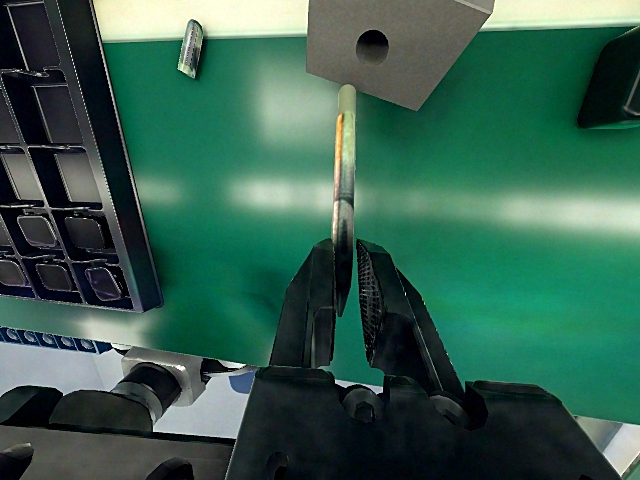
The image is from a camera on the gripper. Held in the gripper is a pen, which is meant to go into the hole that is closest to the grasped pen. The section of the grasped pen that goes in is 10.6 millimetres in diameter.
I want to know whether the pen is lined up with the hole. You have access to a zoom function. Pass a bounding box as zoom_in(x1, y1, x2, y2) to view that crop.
zoom_in(270, 0, 430, 160)
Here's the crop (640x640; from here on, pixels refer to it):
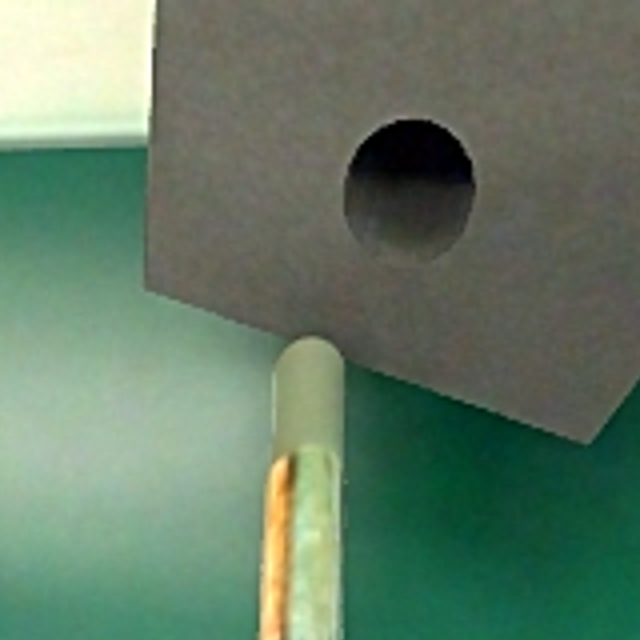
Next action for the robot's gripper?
Swing the pen's rear end 13° to the left, pivoting on its leading end. Shift the pen 6 mm to the right and 18 mm toward the viewer. Then guide it straight in.
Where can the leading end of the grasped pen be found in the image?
(309, 364)
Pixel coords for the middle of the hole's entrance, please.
(407, 198)
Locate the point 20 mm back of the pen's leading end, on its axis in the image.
(305, 494)
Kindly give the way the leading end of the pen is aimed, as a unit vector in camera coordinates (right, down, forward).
[0.05, -0.99, 0.15]
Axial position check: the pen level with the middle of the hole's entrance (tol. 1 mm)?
No
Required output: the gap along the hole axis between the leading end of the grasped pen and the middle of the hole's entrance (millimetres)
7 mm
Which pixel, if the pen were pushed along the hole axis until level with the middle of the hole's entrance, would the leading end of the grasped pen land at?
(322, 322)
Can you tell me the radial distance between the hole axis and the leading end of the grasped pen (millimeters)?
19 mm
